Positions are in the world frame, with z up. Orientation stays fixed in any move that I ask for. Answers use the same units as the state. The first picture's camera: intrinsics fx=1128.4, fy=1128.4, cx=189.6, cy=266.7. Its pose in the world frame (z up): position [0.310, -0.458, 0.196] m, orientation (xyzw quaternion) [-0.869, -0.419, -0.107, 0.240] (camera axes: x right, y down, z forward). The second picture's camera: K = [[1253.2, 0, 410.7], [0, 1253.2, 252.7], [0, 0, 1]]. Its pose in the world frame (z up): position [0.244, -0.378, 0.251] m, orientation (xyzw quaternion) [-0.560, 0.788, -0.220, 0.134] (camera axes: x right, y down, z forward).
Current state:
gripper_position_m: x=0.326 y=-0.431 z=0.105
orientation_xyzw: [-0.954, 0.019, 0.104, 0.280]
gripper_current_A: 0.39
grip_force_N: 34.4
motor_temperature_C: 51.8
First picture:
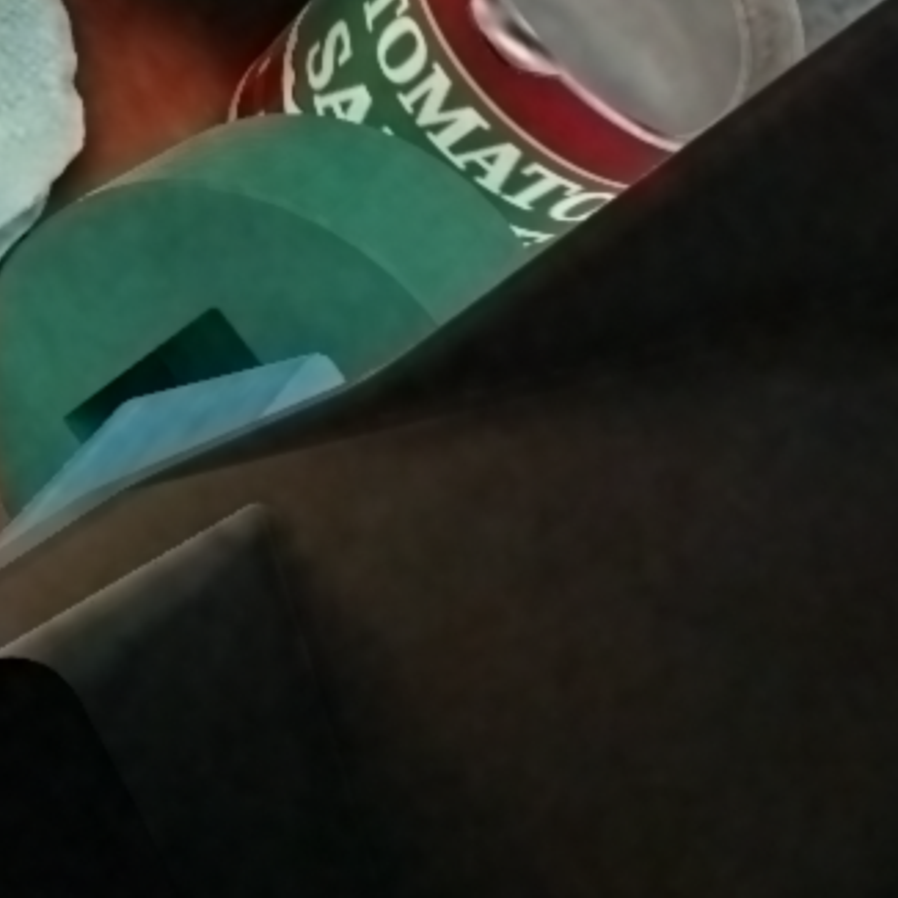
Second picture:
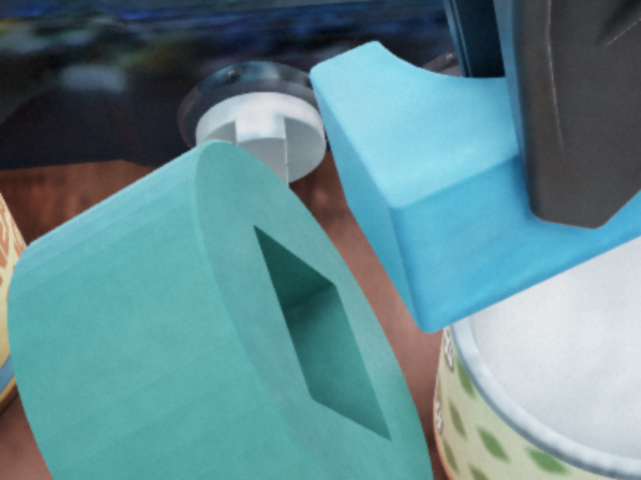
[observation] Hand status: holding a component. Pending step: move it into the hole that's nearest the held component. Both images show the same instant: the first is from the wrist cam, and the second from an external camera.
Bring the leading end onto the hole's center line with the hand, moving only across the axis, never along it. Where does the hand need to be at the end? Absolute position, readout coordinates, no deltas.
x=0.322 y=-0.441 z=0.084
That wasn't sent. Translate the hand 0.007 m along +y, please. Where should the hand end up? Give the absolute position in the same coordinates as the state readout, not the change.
x=0.326 y=-0.424 z=0.105
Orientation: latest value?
[-0.954, 0.019, 0.104, 0.280]
